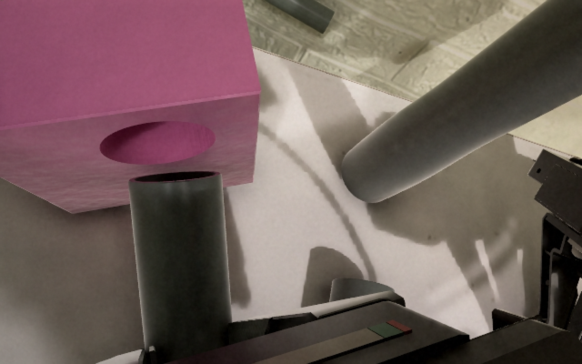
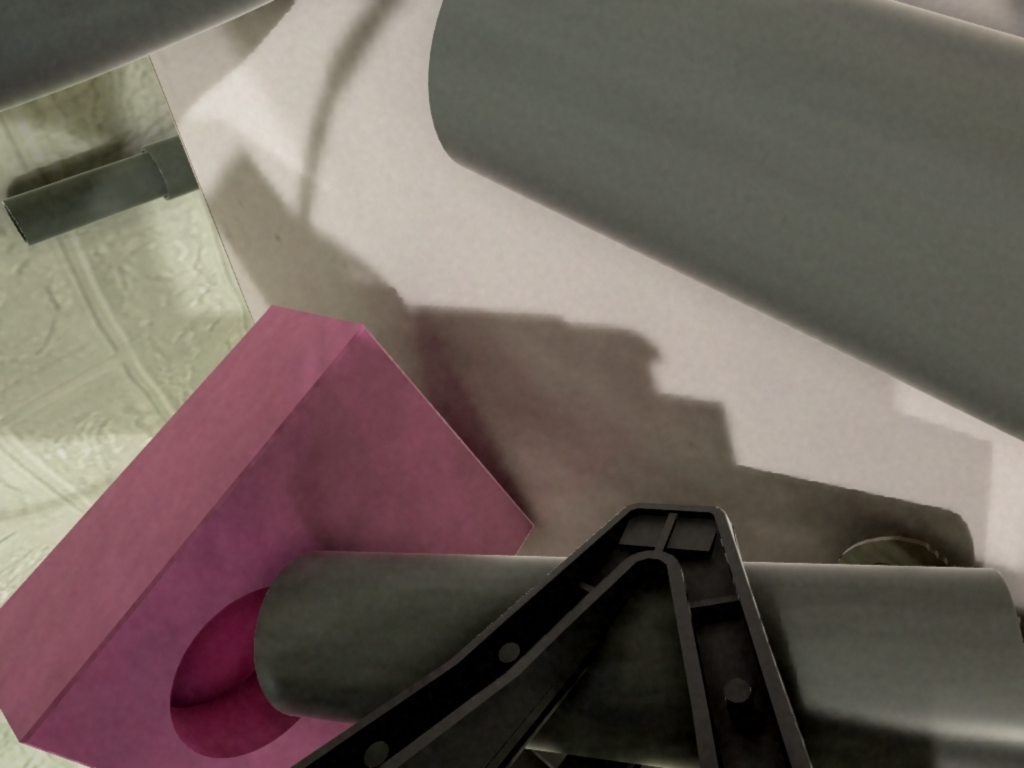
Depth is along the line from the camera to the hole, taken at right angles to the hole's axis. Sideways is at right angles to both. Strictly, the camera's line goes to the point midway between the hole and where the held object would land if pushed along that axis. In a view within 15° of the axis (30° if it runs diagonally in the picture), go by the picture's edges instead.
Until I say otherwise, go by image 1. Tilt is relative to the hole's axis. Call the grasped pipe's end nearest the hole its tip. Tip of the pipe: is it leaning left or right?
Right.
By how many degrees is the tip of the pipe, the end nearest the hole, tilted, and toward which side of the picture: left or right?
3° to the right
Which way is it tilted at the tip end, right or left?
right
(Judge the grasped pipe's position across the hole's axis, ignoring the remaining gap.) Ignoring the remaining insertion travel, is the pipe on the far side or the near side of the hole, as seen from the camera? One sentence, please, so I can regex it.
It is on the far side.
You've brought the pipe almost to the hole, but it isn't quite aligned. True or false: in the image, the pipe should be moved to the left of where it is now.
True
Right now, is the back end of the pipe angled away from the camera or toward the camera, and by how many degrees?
Away from the camera, 23 degrees
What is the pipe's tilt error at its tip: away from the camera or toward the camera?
The tip is off by 23° toward the camera.
